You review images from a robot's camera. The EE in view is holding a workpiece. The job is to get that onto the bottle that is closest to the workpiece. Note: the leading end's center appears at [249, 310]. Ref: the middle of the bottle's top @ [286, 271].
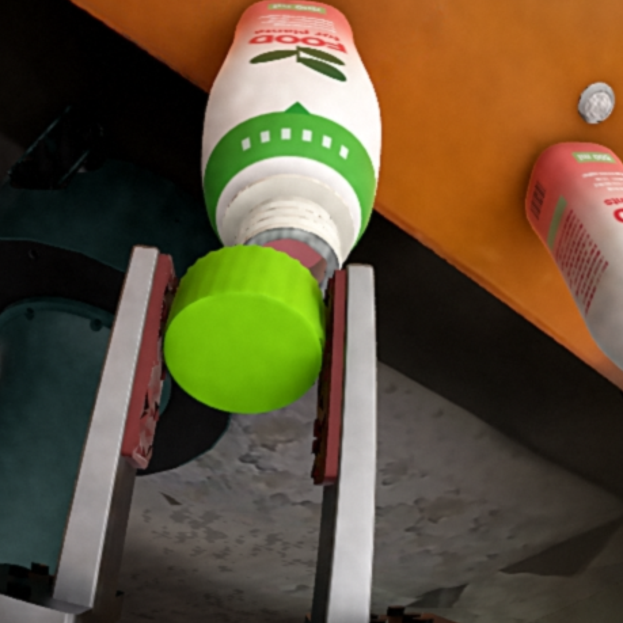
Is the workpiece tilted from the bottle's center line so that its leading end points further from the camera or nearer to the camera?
Further

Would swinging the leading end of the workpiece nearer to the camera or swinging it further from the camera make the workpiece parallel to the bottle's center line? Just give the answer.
Nearer

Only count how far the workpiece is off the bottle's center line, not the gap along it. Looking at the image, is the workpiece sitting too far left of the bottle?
Yes

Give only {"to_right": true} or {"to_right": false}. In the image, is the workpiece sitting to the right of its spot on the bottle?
{"to_right": false}

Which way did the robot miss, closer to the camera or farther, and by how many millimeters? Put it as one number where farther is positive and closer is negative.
-2.4 mm

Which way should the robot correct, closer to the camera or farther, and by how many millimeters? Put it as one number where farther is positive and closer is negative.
+2.4 mm
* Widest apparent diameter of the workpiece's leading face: 150 px
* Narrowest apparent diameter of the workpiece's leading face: 122 px
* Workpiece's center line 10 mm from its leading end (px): [245, 338]
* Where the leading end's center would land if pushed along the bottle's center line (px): [255, 261]
